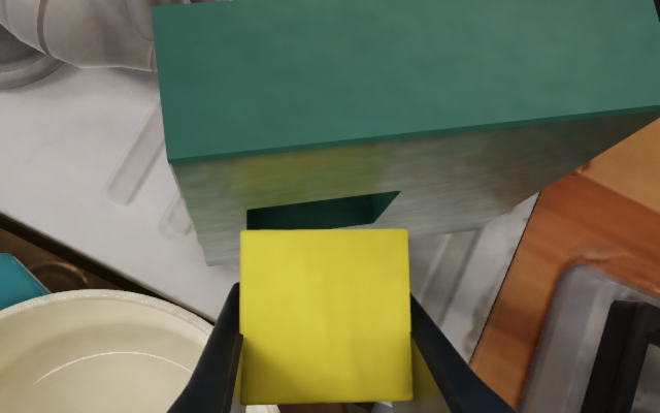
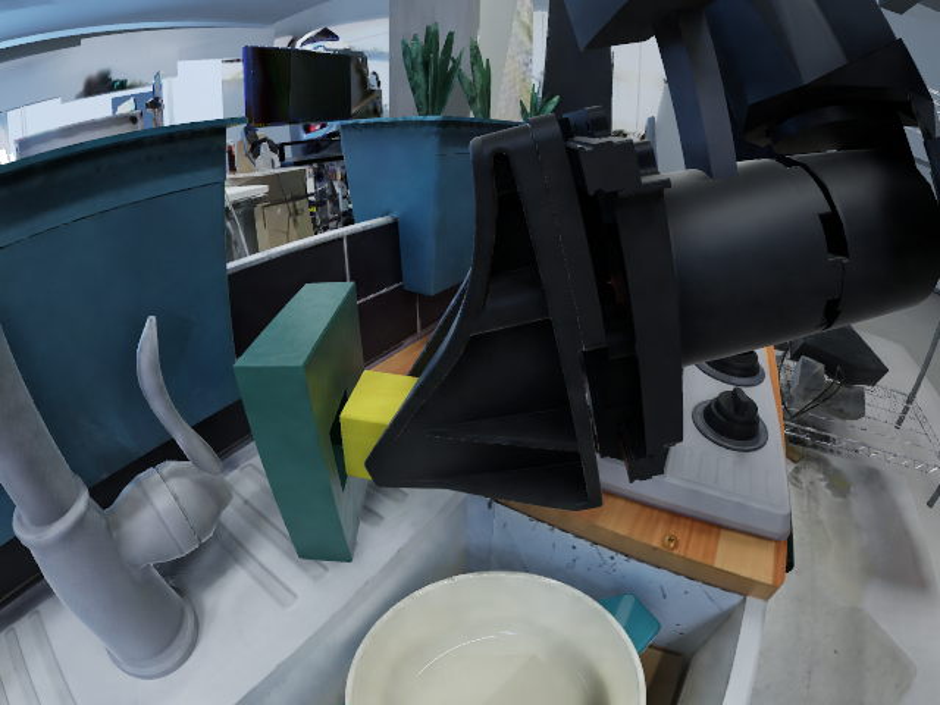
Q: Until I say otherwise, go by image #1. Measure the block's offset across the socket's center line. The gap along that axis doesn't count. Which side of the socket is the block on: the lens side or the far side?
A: the lens side
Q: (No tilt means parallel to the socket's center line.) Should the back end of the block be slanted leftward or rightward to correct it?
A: It should be slanted rightward.
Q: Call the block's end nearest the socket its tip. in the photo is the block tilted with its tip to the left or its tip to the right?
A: right
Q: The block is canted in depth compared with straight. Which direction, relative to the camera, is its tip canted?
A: Toward the camera
